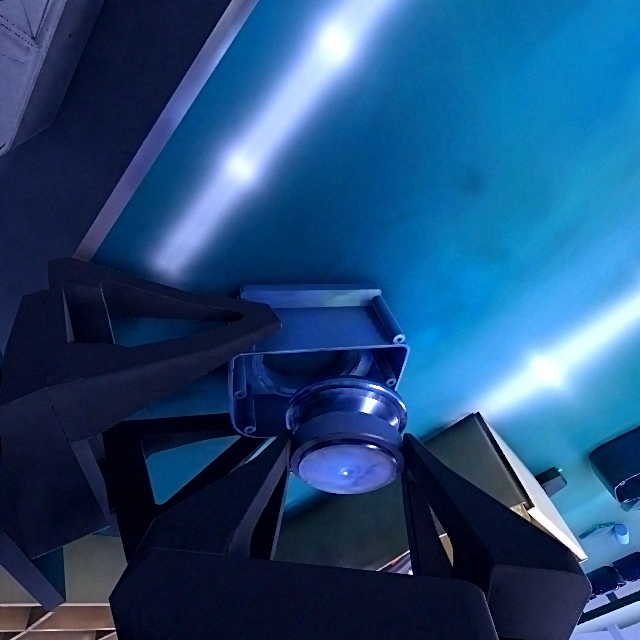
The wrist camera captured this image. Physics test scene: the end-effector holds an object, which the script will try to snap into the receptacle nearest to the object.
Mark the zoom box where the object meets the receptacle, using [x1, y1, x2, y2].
[170, 250, 500, 580]
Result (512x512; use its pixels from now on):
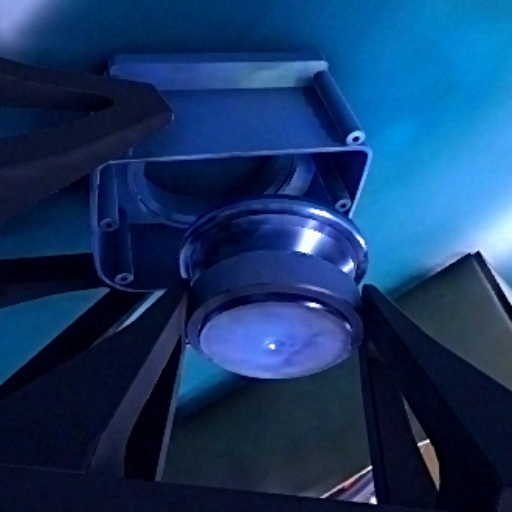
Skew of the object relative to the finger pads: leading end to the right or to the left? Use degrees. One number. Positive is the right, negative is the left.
-3.4
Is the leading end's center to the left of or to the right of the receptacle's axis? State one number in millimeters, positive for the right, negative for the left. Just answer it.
9.4
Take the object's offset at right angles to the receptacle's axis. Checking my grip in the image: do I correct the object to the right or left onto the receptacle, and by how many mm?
Left, 9.4 mm
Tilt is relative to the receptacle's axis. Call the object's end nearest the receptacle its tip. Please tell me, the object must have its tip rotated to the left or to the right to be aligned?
To the left.
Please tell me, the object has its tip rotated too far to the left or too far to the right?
Too far to the right.
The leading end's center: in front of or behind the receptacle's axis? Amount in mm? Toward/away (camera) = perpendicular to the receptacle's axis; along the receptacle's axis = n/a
1.9 mm behind
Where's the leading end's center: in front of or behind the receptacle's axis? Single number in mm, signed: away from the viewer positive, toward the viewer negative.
1.9
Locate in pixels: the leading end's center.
(271, 255)
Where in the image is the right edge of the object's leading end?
(365, 246)
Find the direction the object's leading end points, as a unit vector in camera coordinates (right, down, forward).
[0.02, -0.64, 0.77]
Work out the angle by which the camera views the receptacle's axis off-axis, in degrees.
51.8
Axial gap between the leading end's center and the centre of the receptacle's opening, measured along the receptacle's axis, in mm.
12.9 mm
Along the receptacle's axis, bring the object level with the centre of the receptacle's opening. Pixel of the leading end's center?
(260, 220)
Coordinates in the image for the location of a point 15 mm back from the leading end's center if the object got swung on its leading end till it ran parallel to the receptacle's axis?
(286, 302)
